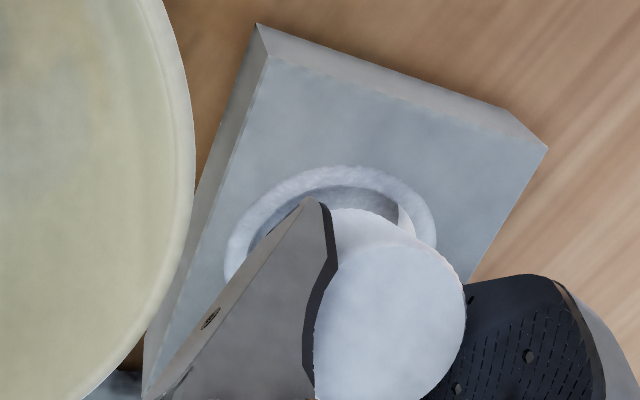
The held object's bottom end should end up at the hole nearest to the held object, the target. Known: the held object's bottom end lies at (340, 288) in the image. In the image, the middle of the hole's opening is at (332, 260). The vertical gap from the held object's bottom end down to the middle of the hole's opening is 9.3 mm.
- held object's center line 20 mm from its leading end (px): (376, 325)
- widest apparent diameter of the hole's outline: 175 px
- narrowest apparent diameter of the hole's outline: 137 px
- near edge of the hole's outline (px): (308, 190)
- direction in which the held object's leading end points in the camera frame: [-0.31, -0.23, 0.92]
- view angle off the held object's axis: 29°
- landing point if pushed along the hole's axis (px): (332, 263)
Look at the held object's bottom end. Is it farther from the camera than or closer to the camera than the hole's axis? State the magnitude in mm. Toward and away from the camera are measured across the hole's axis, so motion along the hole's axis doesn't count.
farther, 0.7 mm
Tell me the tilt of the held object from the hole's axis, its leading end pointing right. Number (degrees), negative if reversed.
-12
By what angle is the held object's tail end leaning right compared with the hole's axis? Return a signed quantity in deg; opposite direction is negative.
12
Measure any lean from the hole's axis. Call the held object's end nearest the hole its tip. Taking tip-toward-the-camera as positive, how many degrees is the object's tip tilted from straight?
-14 degrees
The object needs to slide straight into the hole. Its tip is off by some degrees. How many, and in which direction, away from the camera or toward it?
14 degrees, away from the camera.
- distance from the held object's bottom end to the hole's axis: 0.8 mm
